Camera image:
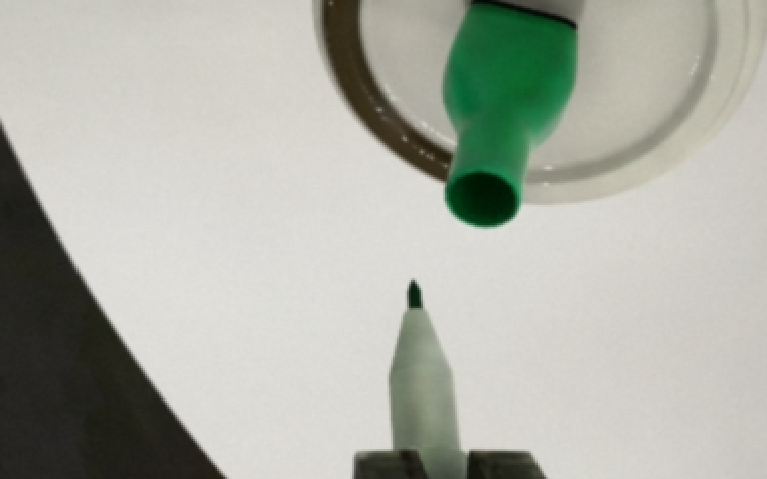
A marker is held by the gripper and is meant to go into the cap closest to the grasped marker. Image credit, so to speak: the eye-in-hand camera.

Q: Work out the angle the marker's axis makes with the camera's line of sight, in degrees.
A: 65°
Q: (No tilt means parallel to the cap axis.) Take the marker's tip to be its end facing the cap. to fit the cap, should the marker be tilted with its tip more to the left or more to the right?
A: right
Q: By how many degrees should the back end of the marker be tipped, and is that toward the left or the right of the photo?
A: 17°, toward the left.
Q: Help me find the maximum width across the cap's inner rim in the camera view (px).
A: 68 px
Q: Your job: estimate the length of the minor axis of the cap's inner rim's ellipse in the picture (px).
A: 53 px
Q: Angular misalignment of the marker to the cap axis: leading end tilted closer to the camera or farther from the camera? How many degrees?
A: closer, 24°
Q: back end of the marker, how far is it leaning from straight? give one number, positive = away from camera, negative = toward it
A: +24°
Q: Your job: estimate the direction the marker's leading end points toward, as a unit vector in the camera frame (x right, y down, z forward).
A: [-0.02, -0.89, 0.45]
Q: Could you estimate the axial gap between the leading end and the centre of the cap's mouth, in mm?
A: 18 mm
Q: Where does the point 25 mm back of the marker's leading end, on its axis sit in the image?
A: (427, 459)
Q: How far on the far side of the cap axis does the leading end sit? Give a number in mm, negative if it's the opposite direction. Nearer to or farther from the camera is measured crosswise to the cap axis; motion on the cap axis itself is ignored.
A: +1
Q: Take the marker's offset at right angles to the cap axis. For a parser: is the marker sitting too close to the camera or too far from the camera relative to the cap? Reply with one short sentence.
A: It is too far from the camera.
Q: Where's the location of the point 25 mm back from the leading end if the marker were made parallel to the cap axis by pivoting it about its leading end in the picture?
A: (377, 410)
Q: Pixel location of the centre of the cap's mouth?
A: (482, 199)
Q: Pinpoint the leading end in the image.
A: (412, 277)
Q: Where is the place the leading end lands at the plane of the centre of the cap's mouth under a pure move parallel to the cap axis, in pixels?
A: (433, 195)
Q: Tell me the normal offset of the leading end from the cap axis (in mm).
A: 7 mm
